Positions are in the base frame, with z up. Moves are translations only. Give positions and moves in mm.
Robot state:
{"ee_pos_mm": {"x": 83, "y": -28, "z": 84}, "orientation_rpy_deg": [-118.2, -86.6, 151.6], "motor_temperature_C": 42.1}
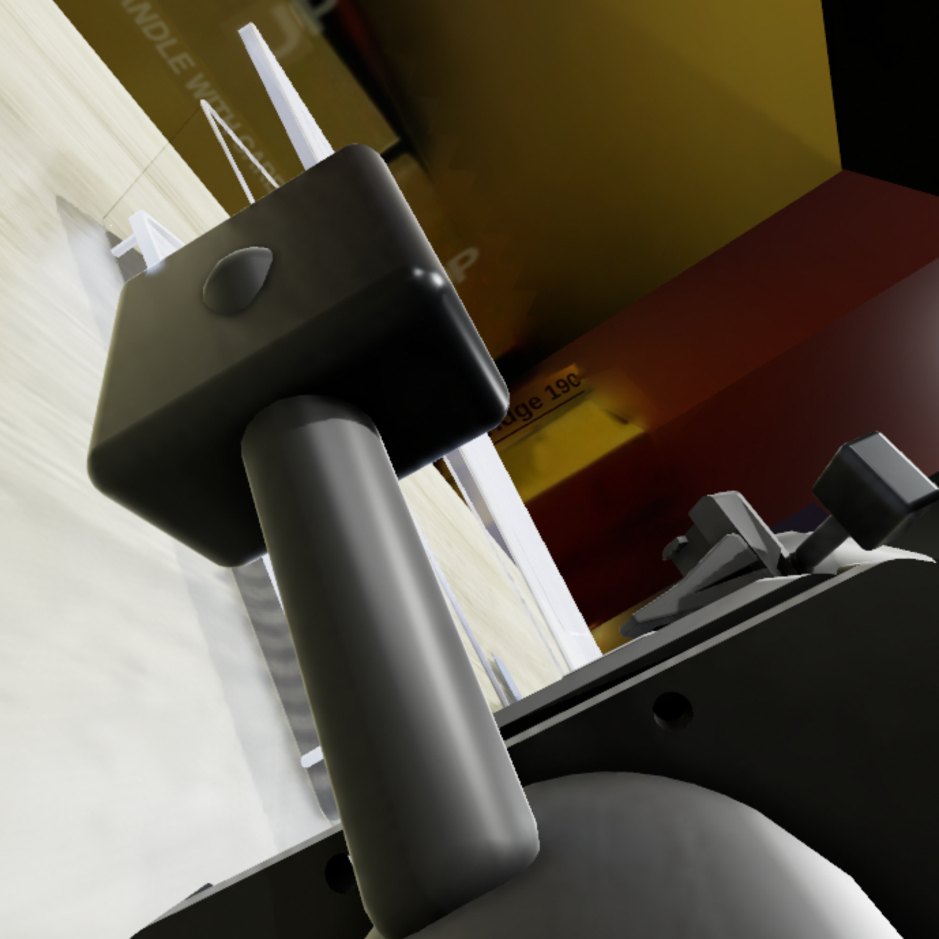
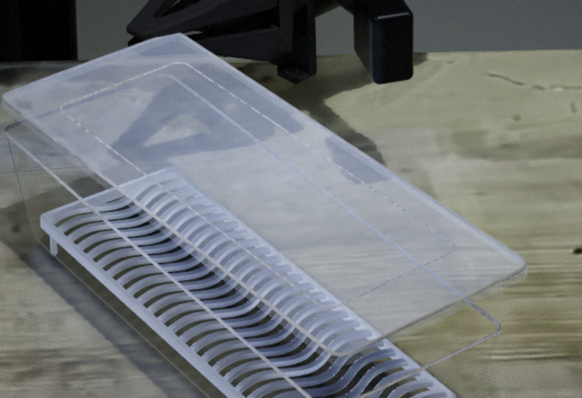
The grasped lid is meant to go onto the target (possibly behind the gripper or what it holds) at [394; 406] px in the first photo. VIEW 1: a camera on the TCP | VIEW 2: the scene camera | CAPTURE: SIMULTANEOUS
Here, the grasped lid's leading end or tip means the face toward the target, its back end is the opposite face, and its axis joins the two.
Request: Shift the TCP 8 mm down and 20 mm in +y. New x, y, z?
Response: {"x": 83, "y": -8, "z": 76}
